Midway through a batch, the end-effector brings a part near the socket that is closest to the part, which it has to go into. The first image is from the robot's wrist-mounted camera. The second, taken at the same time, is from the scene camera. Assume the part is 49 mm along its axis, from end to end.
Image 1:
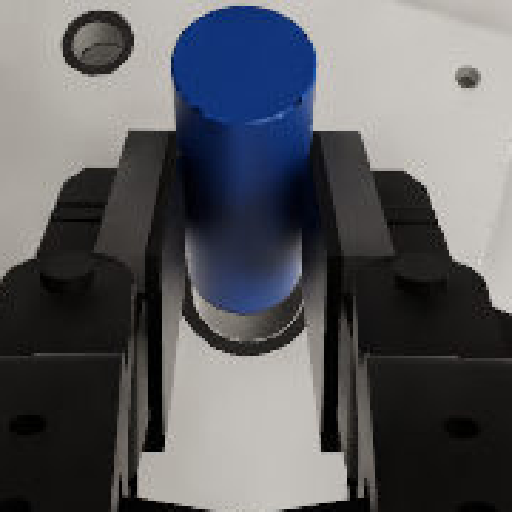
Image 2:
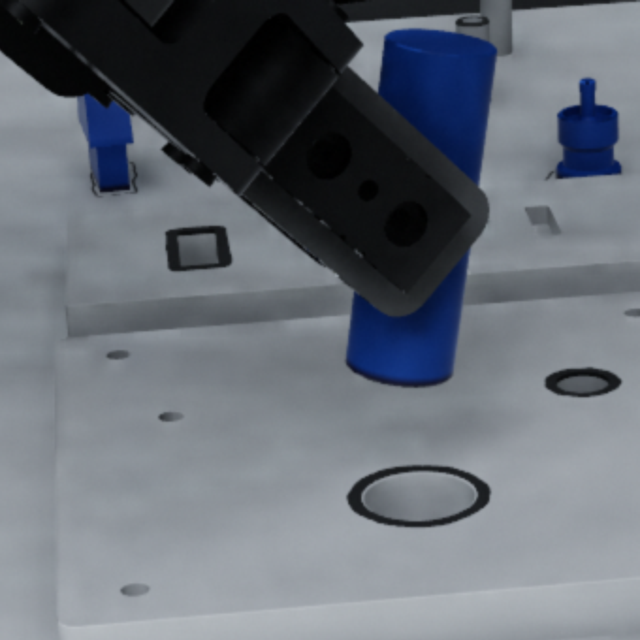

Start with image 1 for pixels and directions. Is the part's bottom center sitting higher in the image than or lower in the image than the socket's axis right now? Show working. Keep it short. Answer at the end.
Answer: Bottom at [244, 262], socket at [248, 286]
Gap along the axis ≈ 20.8 mm
Pushed straight in, it lands at [246, 300]
Its miss has a component of 14.2 px down in the image
Scale that way ≈ 6.36 px/mm
Offset = 14.2 / 6.36 = 2.2 mm
=> Lower
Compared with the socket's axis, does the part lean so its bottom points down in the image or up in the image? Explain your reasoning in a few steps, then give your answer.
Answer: Bottom at [244, 262]
30 mm back along its center line: [244, 152]
If it were straight, that would be at [240, 191]
The difference has a component of 41.2 px up in the image
At about 7.88 px/mm, that's 41.2 / 7.88 = 5.2 mm
Its upper end leans asin(5.2 / 30) = 10° that way, so its bottom points down in the image
=> Down
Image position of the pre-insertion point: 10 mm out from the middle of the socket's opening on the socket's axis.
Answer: [247, 268]
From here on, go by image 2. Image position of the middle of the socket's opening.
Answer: [419, 495]
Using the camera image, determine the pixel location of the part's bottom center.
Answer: [399, 369]
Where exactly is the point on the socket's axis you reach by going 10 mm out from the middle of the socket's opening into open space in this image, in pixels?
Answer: [416, 434]
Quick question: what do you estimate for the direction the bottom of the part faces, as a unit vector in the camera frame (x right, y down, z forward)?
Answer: [-0.12, 0.93, 0.35]
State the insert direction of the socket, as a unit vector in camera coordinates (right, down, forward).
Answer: [0.05, 0.91, 0.41]
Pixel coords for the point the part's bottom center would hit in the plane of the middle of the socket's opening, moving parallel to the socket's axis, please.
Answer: [404, 497]
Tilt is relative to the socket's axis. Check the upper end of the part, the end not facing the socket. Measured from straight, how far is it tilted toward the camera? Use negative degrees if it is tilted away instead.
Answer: -4°
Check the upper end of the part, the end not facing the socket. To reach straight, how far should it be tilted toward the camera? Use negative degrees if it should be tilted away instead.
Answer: 4°
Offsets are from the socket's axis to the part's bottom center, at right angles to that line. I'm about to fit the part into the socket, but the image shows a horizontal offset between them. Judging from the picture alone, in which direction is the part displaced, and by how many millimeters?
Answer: Left, 2.2 mm.
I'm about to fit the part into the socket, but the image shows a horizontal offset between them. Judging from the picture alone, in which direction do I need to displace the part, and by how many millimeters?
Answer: Right, 2.2 mm.
